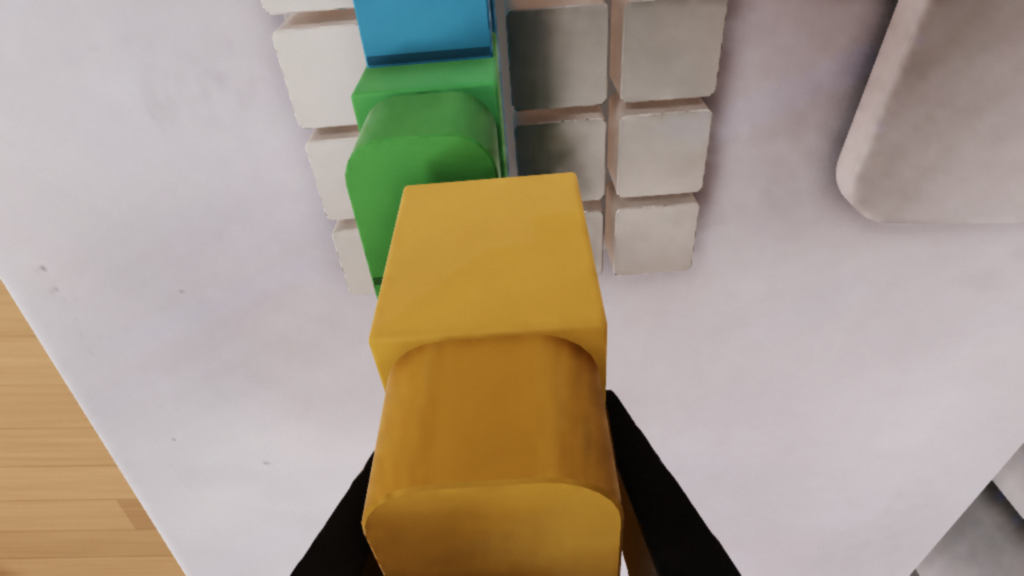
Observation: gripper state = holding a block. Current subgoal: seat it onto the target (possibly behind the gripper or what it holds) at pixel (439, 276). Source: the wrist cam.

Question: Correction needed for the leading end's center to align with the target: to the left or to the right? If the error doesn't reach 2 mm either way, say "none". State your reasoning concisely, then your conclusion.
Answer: Leading end at (505, 312), target at (439, 276)
Gap along the axis ≈ 4.8 mm
Pushed straight on, it lands at (505, 298)
Its miss has a component of 66.7 px to the right
Scale that way ≈ 4.91 px/mm
Offset = 66.7 / 4.91 = 13.6 mm
So: left

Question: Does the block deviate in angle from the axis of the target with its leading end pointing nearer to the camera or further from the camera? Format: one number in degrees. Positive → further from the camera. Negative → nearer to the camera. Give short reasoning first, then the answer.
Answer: Leading end at (505, 312)
50 mm back along its center line: (507, 557)
If it were straight, that would be at (513, 550)
The difference has a component of 7.3 px further from the camera
At about 3.85 px/mm, that's 7.3 / 3.85 = 1.9 mm
Its tail end leans asin(1.9 / 50) = 2° that way, so its leading end points nearer to the camera
So: -2

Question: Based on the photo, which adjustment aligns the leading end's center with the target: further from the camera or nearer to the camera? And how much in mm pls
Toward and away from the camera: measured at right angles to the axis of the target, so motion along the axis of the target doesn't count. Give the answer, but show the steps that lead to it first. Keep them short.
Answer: Leading end at (505, 312), target at (439, 276)
Gap along the axis ≈ 4.8 mm
Pushed straight on, it lands at (505, 298)
Its miss has a component of 19.5 px further from the camera
Scale that way ≈ 3.88 px/mm
Offset = 19.5 / 3.88 = 5.0 mm
So: nearer, 5.0 mm

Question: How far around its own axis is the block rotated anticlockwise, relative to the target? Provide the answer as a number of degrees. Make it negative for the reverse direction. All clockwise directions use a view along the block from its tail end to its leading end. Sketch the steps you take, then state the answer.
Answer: Across its leading end, its midline runs from (433, 318) to (578, 307)
Matched to the target, that would run from (432, 317) to (578, 308)
So it's rolled about 1° anticlockwise
So: 1
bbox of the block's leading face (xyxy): [402, 170, 580, 413]
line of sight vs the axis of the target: 37°
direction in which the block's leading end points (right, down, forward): [-0.01, -0.64, 0.77]
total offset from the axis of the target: 14.5 mm
